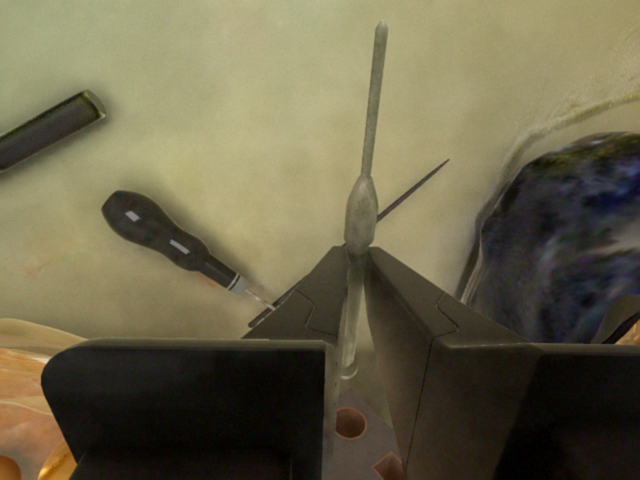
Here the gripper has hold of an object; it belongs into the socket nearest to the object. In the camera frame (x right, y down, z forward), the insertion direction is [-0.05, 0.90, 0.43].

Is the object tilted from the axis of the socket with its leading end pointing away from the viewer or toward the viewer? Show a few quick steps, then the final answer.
If it were straight, the object would be seen about 45° from end-on
It's seen about 30° from end-on
Its tail end leans 45 - 30 = 15° toward the viewer, so its leading end points away from the viewer
Answer: Away

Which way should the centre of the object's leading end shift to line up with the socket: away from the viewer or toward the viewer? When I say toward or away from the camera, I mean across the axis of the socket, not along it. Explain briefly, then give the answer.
Leading end at (343, 369), socket at (348, 422)
Gap along the axis ≈ 28.4 mm
Pushed straight in, it lands at (338, 417)
Its miss has a component of 3.1 px away from the viewer
Scale that way ≈ 1.99 px/mm
Offset = 3.1 / 1.99 = 1.6 mm
Answer: Toward

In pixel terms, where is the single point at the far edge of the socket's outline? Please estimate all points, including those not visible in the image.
(350, 408)

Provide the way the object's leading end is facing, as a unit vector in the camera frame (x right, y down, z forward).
[-0.01, 0.76, 0.65]

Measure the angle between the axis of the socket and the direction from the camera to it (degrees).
38°

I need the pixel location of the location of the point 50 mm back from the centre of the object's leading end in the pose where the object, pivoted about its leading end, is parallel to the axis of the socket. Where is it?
(355, 261)

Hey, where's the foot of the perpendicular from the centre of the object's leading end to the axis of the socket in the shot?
(354, 374)
